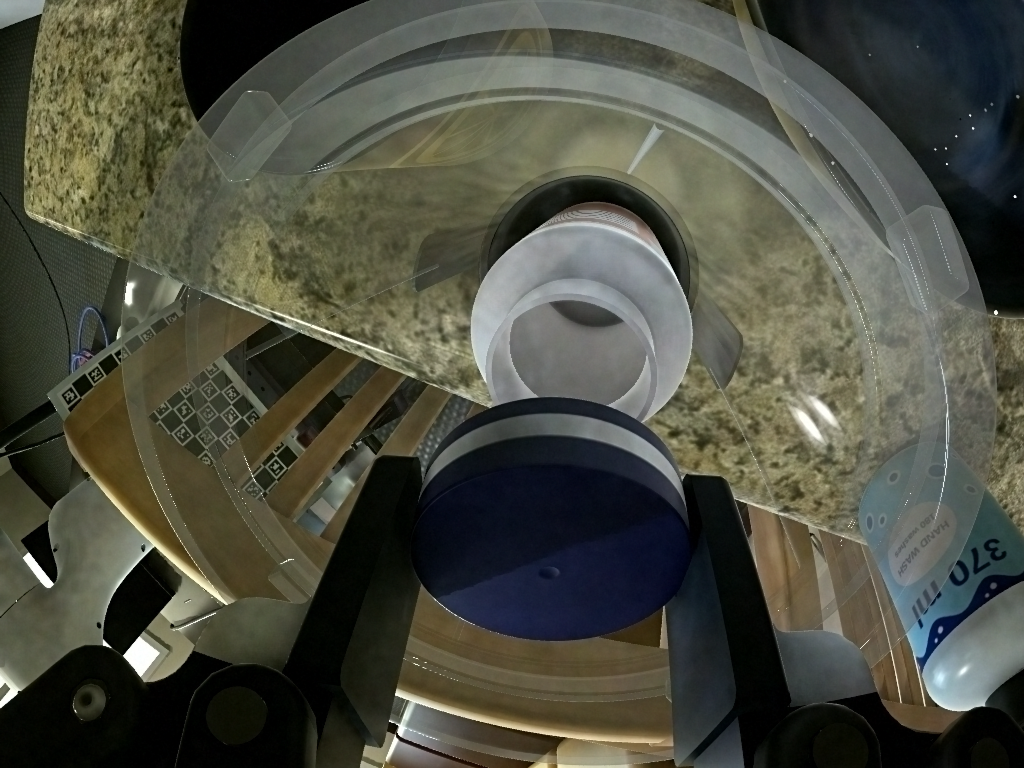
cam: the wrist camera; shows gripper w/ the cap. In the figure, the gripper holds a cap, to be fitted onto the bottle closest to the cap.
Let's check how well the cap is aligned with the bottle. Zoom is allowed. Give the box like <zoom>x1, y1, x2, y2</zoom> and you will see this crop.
<zoom>290, 180, 820, 710</zoom>
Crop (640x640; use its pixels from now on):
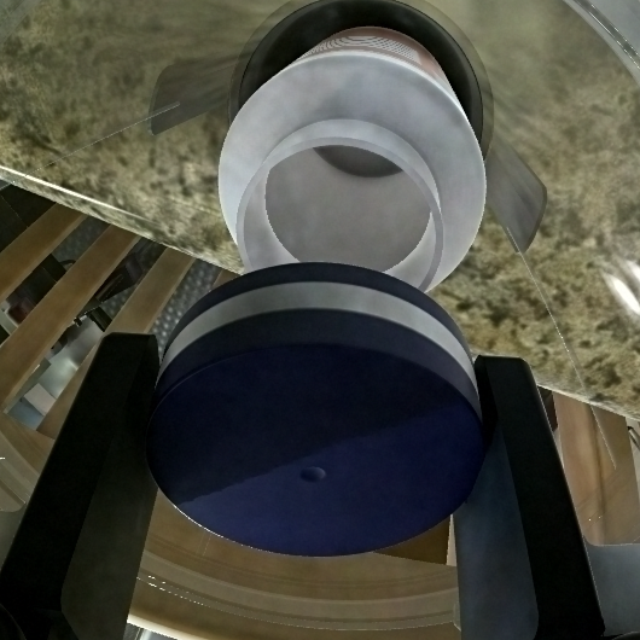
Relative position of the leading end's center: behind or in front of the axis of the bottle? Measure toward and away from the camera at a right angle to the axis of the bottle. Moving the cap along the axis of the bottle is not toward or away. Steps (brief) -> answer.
Leading end at (317, 392), bottle at (338, 239)
Gap along the axis ≈ 21.5 mm
Pushed straight on, it lands at (336, 307)
Its miss has a component of 66.1 px away from the viewer
Scale that way ≈ 5.7 px/mm
Offset = 66.1 / 5.7 = 11.6 mm
Answer: Behind
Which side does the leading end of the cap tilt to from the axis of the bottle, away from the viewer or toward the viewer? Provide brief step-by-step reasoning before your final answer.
Leading end at (317, 392)
10 mm back along its center line: (314, 452)
If it were straight, that would be at (304, 446)
The difference has a component of 3.8 px away from the viewer
At about 5.96 px/mm, that's 3.8 / 5.96 = 0.6 mm
Its rear end leans asin(0.6 / 10) = 3° that way, so its leading end points toward the viewer
Answer: Toward
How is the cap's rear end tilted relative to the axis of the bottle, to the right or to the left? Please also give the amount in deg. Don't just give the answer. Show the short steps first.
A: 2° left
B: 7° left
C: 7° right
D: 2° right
Leading end at (317, 392)
10 mm back along its center line: (314, 452)
If it were straight, that would be at (304, 446)
The difference has a component of 11.4 px to the right
At about 8.65 px/mm, that's 11.4 / 8.65 = 1.3 mm
Its rear end leans asin(1.3 / 10) = 7° that way, so its leading end points to the left
Answer: C
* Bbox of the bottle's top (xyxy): [235, 136, 443, 328]
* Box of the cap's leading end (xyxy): [162, 259, 472, 484]
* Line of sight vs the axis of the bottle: 25°
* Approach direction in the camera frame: [0.21, -0.42, 0.88]
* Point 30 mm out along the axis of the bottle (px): (307, 357)
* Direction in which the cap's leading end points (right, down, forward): [0.09, -0.50, 0.86]
